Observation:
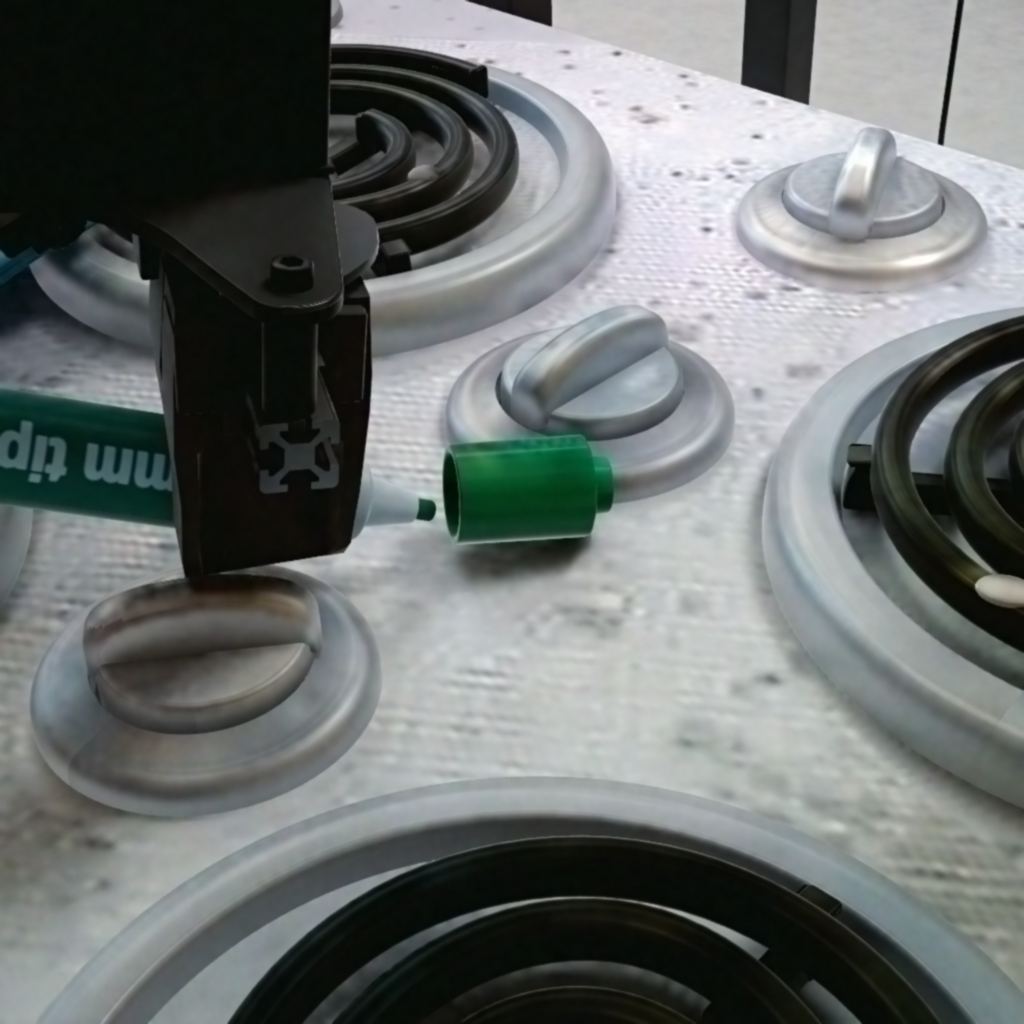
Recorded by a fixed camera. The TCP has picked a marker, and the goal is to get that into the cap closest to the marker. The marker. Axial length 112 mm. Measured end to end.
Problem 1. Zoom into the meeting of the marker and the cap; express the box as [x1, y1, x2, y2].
[280, 390, 490, 600]
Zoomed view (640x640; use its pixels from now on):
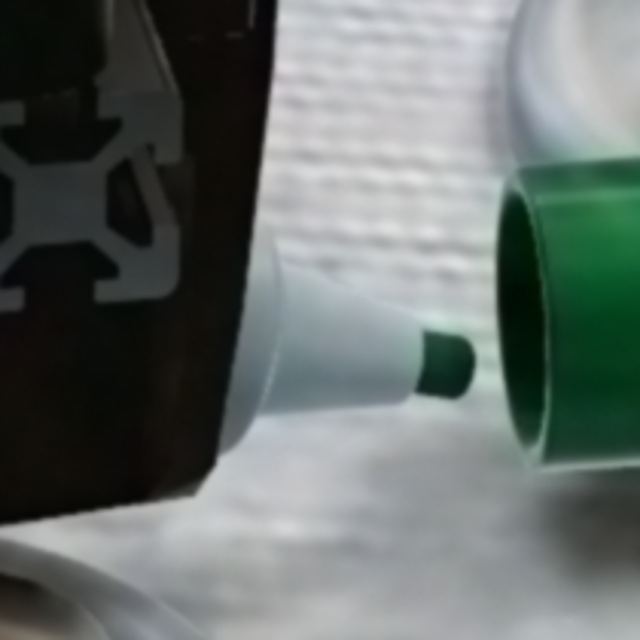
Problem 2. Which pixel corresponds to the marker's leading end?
[467, 369]
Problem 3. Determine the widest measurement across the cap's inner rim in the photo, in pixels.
253 px
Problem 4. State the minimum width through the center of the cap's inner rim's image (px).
44 px
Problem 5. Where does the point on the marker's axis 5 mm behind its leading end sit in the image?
[383, 356]
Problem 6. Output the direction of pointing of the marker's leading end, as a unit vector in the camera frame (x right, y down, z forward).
[0.90, 0.14, 0.42]
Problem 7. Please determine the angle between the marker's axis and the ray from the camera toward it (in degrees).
68 degrees
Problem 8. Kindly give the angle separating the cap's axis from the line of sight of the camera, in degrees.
80 degrees
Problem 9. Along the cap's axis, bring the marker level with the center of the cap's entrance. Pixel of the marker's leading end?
[525, 365]
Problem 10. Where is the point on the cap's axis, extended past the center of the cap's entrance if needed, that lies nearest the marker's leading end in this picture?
[463, 323]
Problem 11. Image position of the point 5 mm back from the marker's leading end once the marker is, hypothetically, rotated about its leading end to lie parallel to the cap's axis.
[377, 375]
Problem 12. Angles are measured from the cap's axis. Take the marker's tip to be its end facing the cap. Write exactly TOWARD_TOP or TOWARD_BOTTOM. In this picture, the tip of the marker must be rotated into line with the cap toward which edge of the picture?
TOWARD_TOP
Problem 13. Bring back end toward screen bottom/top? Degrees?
Toward screen bottom, 12°
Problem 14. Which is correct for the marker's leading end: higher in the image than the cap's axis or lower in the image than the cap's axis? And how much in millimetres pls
lower, 2.5 mm
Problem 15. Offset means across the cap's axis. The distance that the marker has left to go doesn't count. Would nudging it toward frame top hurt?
No
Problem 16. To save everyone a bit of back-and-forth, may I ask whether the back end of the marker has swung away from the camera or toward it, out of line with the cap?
Toward
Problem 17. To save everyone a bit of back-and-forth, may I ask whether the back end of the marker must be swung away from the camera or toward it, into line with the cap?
Away
